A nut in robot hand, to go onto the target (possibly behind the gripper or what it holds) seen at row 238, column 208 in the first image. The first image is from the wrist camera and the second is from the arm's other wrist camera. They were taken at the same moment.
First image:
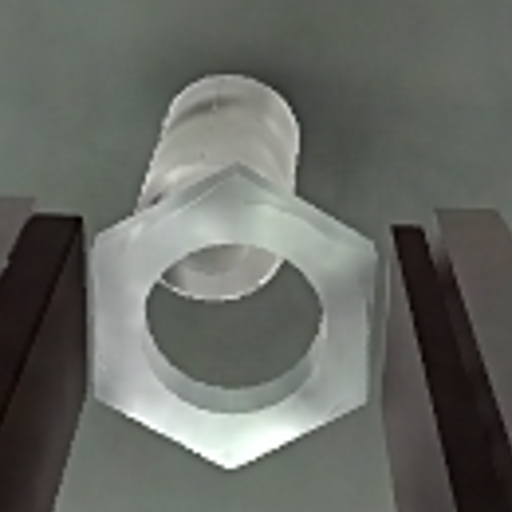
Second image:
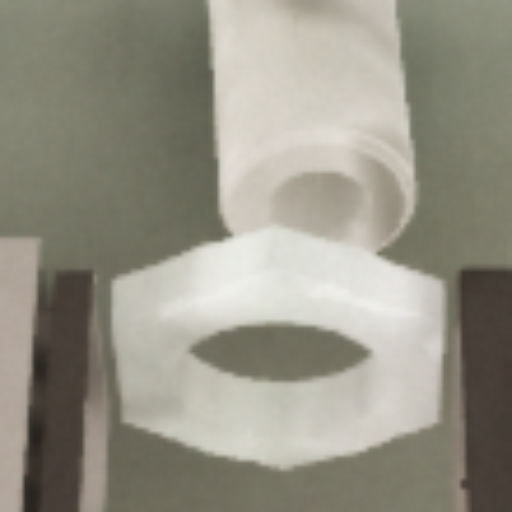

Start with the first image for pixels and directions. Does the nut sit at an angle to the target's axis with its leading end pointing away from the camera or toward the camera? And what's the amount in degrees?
away, 9.8 degrees
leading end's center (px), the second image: [280, 325]
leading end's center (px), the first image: [234, 308]
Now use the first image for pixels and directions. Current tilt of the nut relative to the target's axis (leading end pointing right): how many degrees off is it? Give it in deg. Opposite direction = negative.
-2.3
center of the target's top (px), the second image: [319, 208]
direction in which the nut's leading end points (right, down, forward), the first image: [-0.05, -0.34, 0.94]
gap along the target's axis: 9 mm
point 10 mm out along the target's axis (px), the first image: [191, 313]
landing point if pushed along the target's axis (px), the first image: [245, 242]
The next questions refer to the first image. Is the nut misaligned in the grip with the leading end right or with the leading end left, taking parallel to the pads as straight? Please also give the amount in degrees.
left, 0.7 degrees
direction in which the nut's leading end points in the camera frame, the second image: [-0.01, -0.84, 0.54]
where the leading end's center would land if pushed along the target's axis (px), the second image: [272, 208]
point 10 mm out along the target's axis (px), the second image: [330, 339]
